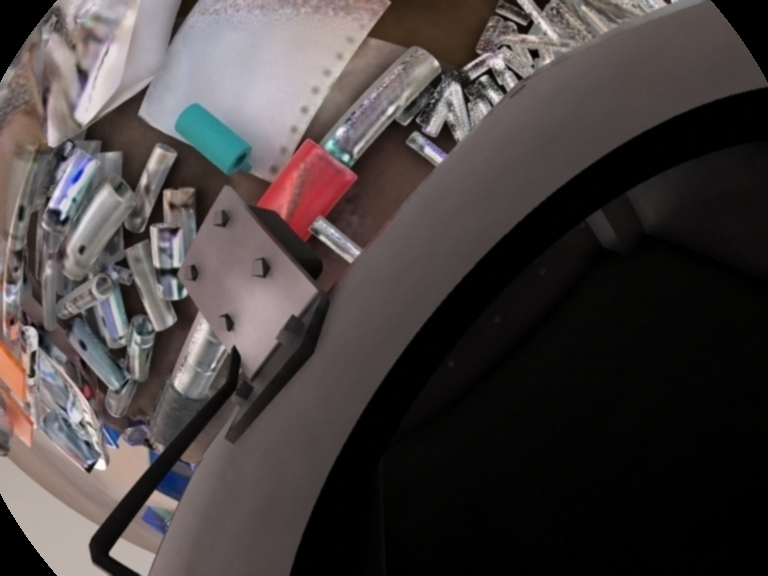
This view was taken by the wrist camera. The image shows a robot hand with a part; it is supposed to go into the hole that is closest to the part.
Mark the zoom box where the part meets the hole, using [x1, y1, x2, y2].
[190, 110, 380, 300]
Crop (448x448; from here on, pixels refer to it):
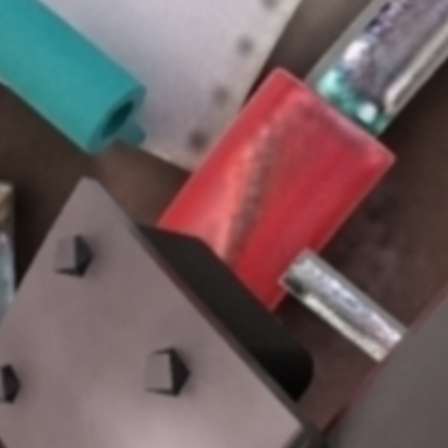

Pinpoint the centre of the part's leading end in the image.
[291, 264]

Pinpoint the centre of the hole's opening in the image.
[117, 120]

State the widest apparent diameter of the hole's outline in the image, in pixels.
50

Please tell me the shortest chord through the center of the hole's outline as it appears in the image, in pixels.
14

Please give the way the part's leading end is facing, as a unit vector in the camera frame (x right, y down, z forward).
[-0.73, -0.58, -0.35]

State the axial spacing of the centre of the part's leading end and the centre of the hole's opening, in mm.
48.2

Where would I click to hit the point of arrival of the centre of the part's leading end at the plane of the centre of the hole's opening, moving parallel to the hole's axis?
[115, 117]

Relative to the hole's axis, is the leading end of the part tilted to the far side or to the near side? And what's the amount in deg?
1 degree to the near side

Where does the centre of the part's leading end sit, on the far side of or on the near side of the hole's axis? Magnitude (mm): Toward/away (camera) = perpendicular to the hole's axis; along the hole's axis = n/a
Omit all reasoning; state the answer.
2.2 mm to the near side
